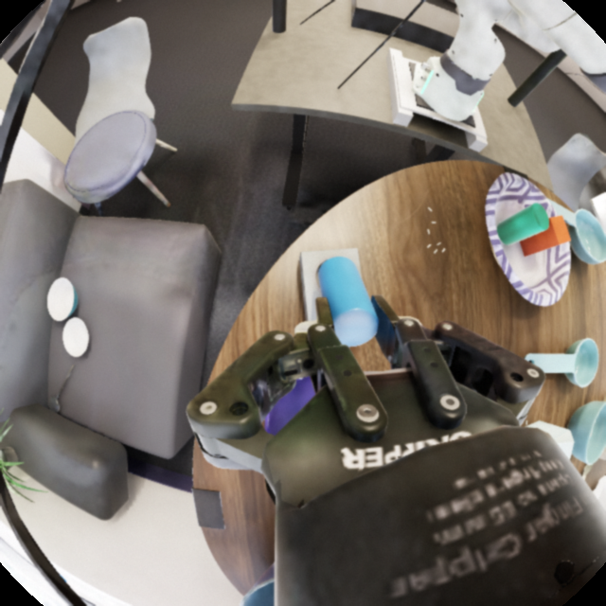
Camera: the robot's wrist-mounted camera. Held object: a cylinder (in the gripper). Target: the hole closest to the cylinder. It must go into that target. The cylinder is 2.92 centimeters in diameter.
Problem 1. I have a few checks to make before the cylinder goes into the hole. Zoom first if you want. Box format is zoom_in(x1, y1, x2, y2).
zoom_in(210, 90, 440, 320)
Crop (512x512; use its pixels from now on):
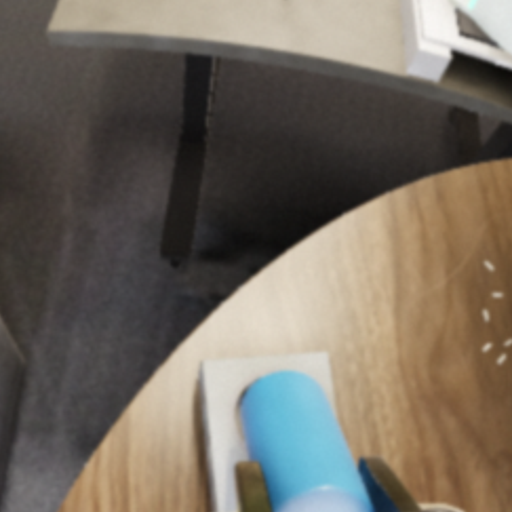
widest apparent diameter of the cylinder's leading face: 88 px
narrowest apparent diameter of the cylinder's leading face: 74 px
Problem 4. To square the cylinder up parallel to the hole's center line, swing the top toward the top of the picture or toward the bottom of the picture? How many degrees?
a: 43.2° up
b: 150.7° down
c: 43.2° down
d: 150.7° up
a
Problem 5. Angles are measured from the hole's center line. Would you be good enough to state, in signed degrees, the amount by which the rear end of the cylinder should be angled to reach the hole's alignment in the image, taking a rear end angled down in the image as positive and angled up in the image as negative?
-43.2°
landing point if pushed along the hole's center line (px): [276, 417]
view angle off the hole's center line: 15.1°
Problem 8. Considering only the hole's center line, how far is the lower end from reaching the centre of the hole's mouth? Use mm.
Unclear at this size: roughly 10 to 33 mm. A closer look would settle it.
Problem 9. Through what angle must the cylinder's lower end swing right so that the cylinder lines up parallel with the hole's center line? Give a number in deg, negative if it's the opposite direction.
0.7
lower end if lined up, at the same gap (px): [284, 407]
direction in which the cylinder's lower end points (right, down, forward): [-0.06, -0.61, 0.79]
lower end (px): [283, 408]
